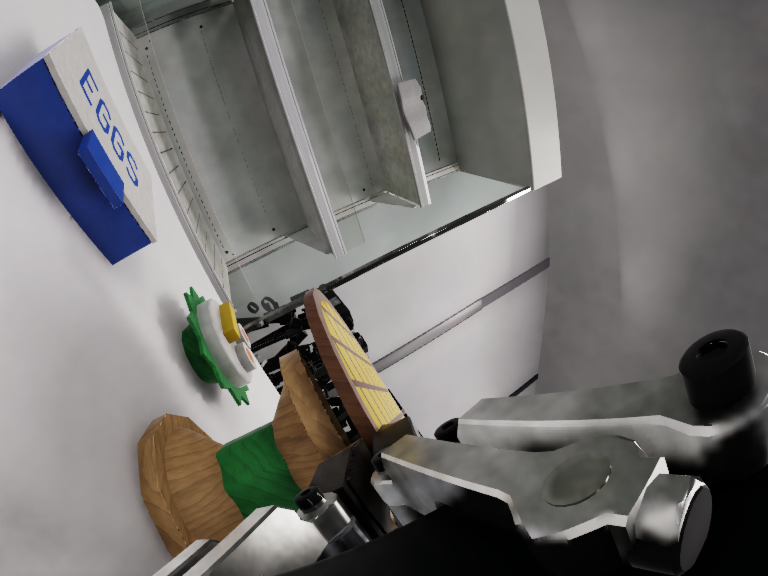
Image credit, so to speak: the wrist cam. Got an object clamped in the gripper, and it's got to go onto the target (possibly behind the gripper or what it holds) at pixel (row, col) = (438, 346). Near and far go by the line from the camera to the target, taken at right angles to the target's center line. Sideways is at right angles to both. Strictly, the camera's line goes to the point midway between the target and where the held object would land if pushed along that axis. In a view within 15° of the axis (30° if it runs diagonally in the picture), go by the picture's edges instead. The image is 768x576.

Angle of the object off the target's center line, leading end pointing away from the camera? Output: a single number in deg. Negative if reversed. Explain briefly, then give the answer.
If it were straight, the object would be seen about 95° from end-on
It's seen about 84° from end-on
Its back end leans 95 - 84 = 11° closer to the camera, so its leading end points farther from the camera
Answer: 11
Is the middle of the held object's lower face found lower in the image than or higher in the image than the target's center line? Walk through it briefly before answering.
Leading end at [387, 425], target at [346, 438]
Gap along the axis ≈ 22.1 mm
Pushed straight on, it lands at [350, 445]
Its miss has a component of 7.9 px down in the image
Scale that way ≈ 1.97 px/mm
Offset = 7.9 / 1.97 = 4.0 mm
Answer: lower
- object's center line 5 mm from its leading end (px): [395, 420]
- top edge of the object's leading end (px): [317, 299]
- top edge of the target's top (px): [300, 352]
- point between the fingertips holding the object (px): [379, 432]
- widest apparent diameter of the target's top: 201 px
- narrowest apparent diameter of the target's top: 8 px
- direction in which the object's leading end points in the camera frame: [-0.86, 0.50, -0.07]
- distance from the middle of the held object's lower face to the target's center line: 13.7 mm
